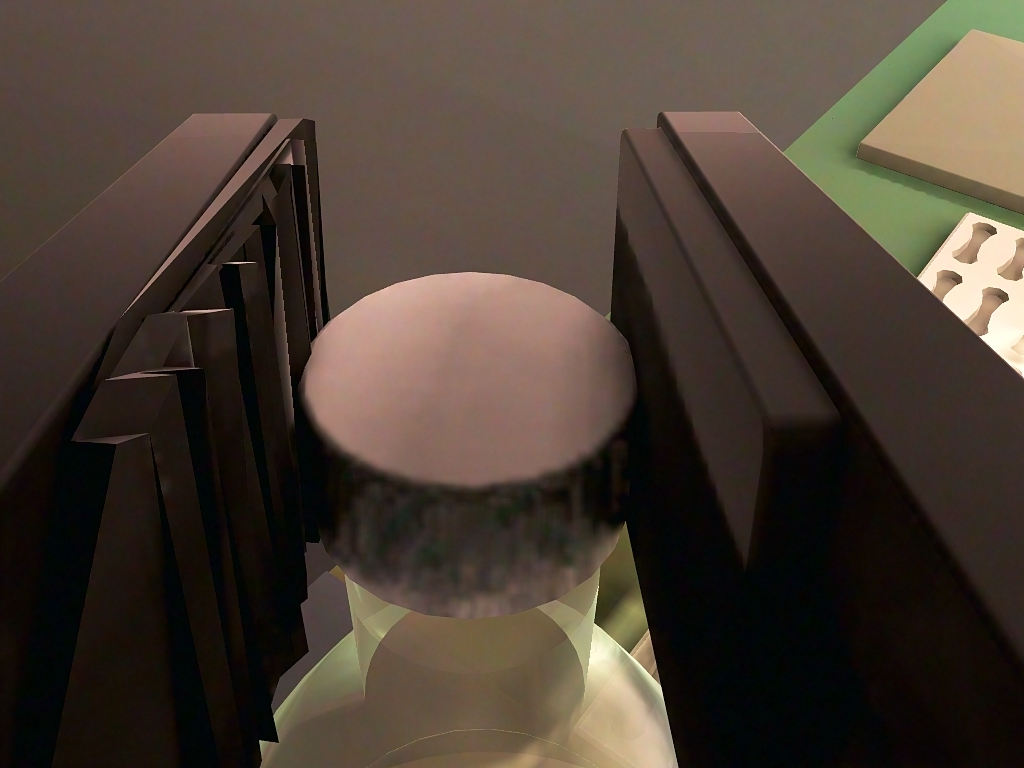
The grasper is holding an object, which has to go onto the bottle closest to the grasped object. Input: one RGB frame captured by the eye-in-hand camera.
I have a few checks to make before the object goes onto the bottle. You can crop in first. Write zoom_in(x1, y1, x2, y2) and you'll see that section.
zoom_in(230, 288, 710, 768)
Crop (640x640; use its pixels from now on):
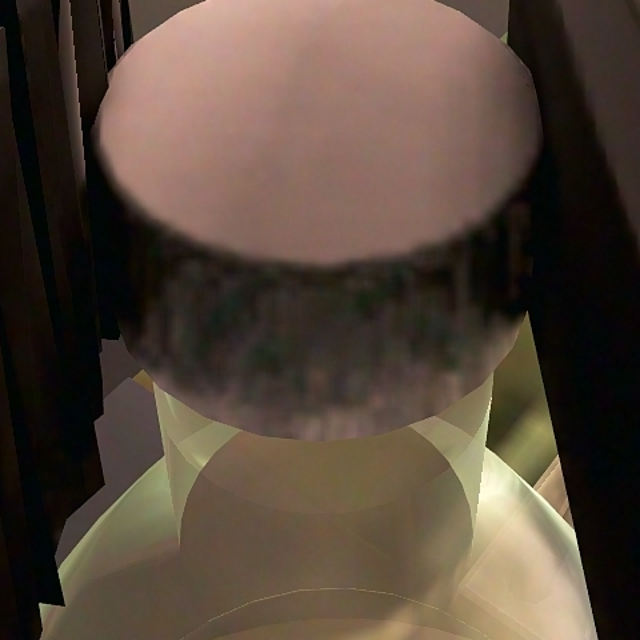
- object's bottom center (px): (321, 279)
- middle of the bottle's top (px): (324, 362)
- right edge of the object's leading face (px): (527, 276)
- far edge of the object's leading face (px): (319, 142)
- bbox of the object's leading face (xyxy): [112, 142, 527, 453]
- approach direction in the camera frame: [-0.02, 0.73, 0.68]
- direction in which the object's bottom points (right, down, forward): [-0.02, 0.76, 0.65]
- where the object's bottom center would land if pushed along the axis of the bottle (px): (323, 364)
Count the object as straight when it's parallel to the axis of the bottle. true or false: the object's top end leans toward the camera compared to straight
false
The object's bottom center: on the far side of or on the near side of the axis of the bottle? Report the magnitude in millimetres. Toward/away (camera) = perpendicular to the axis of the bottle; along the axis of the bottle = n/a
0 mm
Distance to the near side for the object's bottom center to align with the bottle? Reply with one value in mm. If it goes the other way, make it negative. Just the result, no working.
0
